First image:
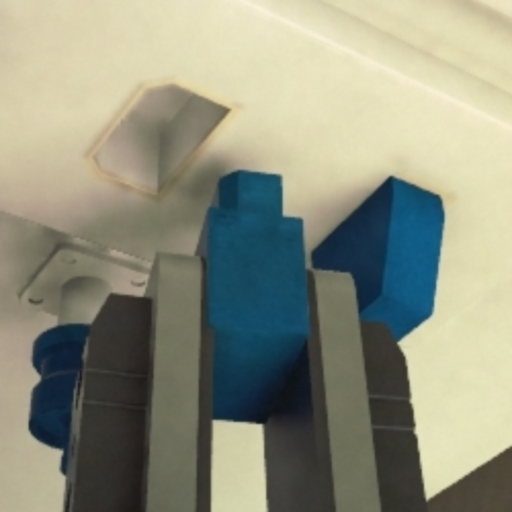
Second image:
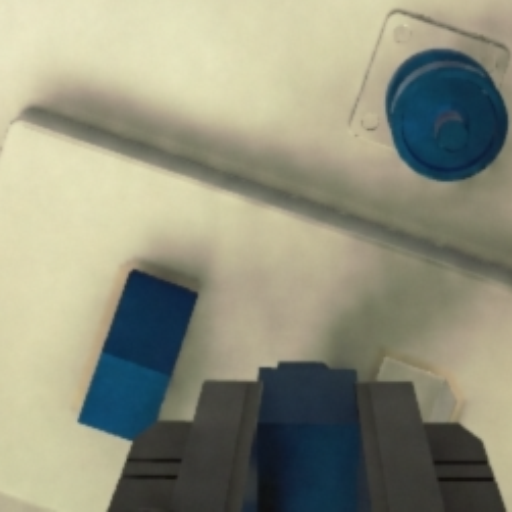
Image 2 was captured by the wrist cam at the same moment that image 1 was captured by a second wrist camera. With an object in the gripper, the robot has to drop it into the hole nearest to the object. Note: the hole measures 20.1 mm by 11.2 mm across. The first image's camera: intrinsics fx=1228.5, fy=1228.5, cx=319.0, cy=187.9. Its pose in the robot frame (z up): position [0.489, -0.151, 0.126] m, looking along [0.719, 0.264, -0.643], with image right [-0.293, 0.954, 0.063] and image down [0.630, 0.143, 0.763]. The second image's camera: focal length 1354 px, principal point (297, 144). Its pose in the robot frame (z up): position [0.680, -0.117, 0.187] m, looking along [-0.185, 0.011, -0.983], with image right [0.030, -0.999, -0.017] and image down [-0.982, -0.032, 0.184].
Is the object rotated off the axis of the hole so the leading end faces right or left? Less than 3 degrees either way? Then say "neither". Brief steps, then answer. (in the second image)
Leading end at (308, 422)
20 mm back along its center line: (308, 490)
If it were straight, that would be at (306, 490)
The difference has a component of 1.6 px right
At about 8.75 px/mm, that's 1.6 / 8.75 = 0.2 mm
Its back end leans asin(0.2 / 20) = 1° that way, so its leading end points left
So: neither

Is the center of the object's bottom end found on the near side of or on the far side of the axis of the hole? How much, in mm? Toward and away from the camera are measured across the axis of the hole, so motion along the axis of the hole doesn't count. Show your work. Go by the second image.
The second image: leading end at (308, 422), hole at (399, 437)
The first image: leading end at (238, 211), hole at (156, 139)
Let g be the gap along the axis, d the offset away from the second image's camera, and s the offset to the right in the second image
s ≈ -11.7 mm
In the second image it looks -3.3 mm out along the axis: 0.39 g + 0.92 d + 0.07 s = -3.3
In the first image it looks 9.1 mm out along the axis: 0.74 g - 0.67 d - 0.05 s = 9.1
Solving: g = 6.6 mm, d = -5.5 mm
So: 5.5 mm to the near side

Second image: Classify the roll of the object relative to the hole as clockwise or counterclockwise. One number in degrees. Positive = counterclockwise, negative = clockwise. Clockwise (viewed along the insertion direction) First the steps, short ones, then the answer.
Across its leading end, its midline runs from (277, 422) to (339, 422)
Matched to the hole, that would run from (279, 413) to (337, 432)
So it's rolled about 19° counterclockwise
So: 19

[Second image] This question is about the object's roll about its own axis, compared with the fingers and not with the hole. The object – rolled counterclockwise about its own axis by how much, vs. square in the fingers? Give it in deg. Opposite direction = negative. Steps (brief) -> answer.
Across its leading end, its midline runs from (277, 422) to (339, 422)
Square in the fingers, that would run from (277, 422) to (339, 423)
So it's rolled about 0°
So: 0

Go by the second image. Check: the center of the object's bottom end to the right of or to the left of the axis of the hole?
Left

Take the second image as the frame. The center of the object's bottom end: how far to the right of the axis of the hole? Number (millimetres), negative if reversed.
-11.7

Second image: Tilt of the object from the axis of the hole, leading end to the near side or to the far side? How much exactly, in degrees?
0 degrees

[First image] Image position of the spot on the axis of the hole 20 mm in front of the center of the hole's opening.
(152, 261)

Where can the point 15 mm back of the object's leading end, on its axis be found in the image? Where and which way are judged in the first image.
(240, 303)

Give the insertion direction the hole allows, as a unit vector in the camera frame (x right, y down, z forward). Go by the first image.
[-0.06, -0.76, 0.64]

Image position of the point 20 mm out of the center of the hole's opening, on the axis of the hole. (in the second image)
(408, 504)

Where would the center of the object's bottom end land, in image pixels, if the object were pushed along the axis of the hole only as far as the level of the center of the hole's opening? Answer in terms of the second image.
(308, 404)

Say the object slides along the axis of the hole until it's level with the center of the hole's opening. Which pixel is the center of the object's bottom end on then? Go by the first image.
(237, 174)
